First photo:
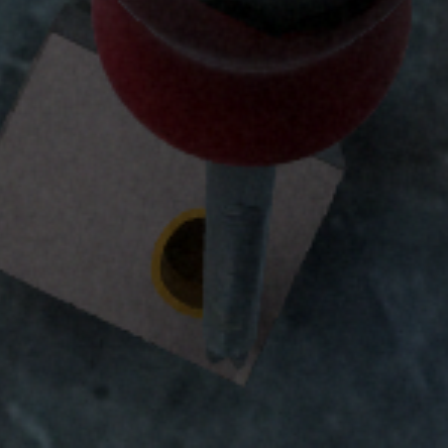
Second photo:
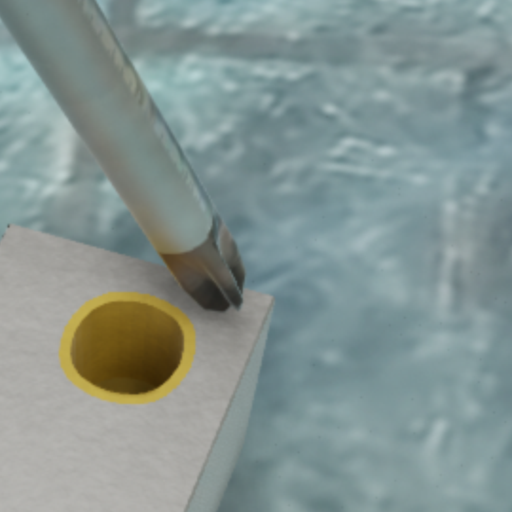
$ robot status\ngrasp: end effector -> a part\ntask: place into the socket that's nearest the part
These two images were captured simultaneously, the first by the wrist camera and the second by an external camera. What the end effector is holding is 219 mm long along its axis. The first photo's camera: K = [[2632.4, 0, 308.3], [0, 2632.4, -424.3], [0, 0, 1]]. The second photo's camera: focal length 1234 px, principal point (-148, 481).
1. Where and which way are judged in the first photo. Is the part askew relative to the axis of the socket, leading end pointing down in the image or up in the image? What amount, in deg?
down, 23°

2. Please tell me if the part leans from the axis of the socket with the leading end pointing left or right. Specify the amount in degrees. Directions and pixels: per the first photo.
left, 1°

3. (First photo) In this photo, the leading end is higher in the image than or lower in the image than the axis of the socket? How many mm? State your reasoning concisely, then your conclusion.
Leading end at (228, 353), socket at (206, 263)
Gap along the axis ≈ 1.7 mm
Pushed straight in, it lands at (228, 350)
Its miss has a component of 86.6 px down in the image
Scale that way ≈ 8.97 px/mm
Offset = 86.6 / 8.97 = 9.7 mm
Answer: lower, 9.7 mm

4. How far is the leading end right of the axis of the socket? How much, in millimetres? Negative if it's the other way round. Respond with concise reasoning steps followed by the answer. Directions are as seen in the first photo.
Leading end at (228, 353), socket at (206, 263)
Gap along the axis ≈ 1.7 mm
Pushed straight in, it lands at (228, 350)
Its miss has a component of 22.7 px right
Scale that way ≈ 8.84 px/mm
Offset = 22.7 / 8.84 = 2.6 mm
Answer: 2.6
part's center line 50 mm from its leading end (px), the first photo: (234, 257)
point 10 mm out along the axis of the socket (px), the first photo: (205, 281)
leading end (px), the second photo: (232, 304)
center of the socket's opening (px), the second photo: (127, 346)
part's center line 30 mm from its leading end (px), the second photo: (104, 97)
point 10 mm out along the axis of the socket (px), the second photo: (129, 283)
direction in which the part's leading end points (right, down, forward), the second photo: [0.54, 0.40, 0.74]
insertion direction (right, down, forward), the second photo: [0.17, 0.45, 0.88]
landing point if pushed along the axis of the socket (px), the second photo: (230, 315)
